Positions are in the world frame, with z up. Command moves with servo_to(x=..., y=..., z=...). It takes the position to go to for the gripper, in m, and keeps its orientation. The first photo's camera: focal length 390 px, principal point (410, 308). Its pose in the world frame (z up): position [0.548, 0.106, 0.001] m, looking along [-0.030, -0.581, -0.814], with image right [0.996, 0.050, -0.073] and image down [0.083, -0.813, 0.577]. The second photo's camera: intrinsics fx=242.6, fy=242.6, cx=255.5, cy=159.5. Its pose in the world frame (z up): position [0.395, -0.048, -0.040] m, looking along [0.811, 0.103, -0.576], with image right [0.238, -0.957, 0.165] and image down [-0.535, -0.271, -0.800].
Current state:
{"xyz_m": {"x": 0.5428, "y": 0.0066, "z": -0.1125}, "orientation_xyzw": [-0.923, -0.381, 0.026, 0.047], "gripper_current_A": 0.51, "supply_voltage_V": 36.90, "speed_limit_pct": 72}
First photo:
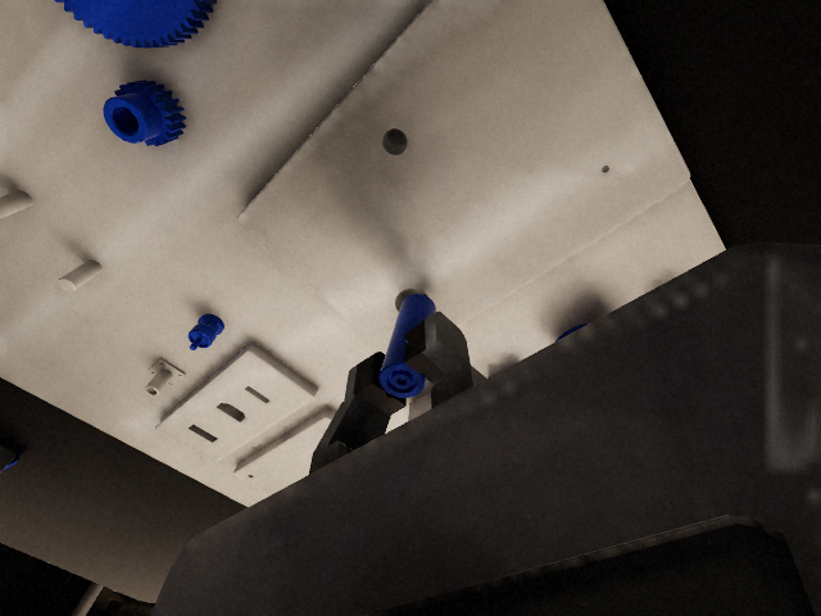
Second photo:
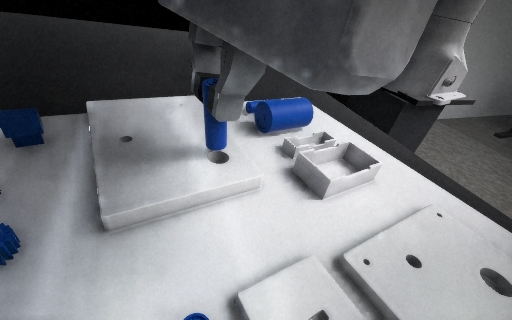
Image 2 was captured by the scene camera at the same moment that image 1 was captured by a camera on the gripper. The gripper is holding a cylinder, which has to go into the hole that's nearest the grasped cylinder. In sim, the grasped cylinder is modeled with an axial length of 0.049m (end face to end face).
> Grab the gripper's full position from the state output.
{"x": 0.5428, "y": 0.0066, "z": -0.1125}
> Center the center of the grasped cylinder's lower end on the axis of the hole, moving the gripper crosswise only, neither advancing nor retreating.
servo_to(x=0.5397, y=0.0032, z=-0.1125)
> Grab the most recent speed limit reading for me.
72%
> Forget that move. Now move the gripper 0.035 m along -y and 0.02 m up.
servo_to(x=0.5428, y=-0.0284, z=-0.0925)
